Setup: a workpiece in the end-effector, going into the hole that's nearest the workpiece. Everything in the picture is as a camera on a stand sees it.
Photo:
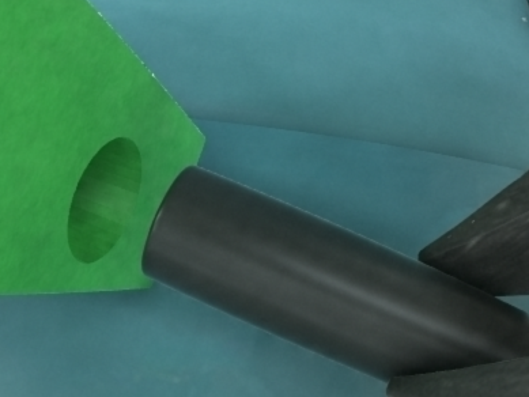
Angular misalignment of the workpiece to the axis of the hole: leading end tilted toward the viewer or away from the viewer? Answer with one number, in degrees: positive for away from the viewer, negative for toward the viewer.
-7

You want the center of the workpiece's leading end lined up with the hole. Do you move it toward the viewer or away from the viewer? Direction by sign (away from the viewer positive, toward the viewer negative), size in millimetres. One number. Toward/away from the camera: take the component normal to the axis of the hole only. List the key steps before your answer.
Leading end at [167, 219], hole at [108, 201]
Gap along the axis ≈ 16.0 mm
Pushed straight in, it lands at [95, 192]
Its miss has a component of 15.2 px toward the viewer
Scale that way ≈ 2.33 px/mm
Offset = 15.2 / 2.33 = 6.5 mm
So: 6.5

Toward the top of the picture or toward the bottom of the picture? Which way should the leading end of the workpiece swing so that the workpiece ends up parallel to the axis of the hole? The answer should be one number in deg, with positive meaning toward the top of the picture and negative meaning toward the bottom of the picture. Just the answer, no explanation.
-3

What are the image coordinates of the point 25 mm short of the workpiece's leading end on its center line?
[295, 275]

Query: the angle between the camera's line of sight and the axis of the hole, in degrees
63

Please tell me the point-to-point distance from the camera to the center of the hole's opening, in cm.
9.4 cm

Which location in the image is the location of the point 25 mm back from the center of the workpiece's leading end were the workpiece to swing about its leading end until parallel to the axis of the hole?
[299, 268]
